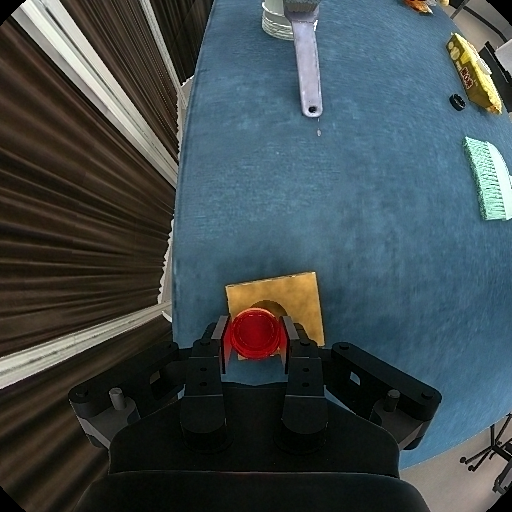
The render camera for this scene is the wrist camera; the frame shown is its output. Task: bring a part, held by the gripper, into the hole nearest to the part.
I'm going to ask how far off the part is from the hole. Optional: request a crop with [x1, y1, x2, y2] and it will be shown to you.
[190, 260, 330, 400]
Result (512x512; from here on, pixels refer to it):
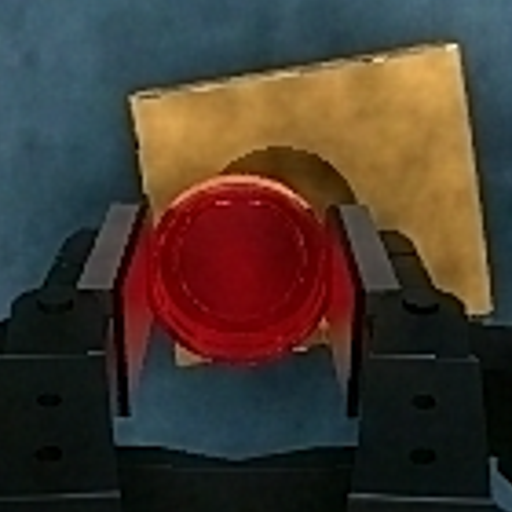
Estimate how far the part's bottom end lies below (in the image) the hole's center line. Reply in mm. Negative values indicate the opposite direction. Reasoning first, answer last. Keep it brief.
Leading end at [238, 258], hole at [279, 227]
Gap along the axis ≈ 30.2 mm
Pushed straight in, it lands at [238, 220]
Its miss has a component of 7.1 px toward the top of the picture
Scale that way ≈ 4.44 px/mm
Offset = 7.1 / 4.44 = 1.6 mm
Answer: -1.6
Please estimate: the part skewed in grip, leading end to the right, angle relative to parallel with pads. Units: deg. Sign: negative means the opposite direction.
-1
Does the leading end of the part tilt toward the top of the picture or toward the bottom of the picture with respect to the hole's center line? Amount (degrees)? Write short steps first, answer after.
Leading end at [238, 258]
10 mm back along its center line: [239, 273]
If it were straight, that would be at [238, 273]
The difference has a component of 0.2 px toward the bottom of the picture
At about 5.5 px/mm, that's 0.2 / 5.5 = 0.0 mm
Its back end leans asin(0.0 / 10) = 0° that way
Answer: 0°
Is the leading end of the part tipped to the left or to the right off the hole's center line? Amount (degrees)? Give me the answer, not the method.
1° left
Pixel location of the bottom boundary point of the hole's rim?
[278, 305]
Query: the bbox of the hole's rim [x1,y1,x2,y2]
[196, 147, 360, 304]
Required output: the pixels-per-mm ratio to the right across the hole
4.6
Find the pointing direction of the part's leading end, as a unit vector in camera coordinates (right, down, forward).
[-0.01, 0.04, 1.00]
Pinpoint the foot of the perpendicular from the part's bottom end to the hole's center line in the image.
[286, 266]
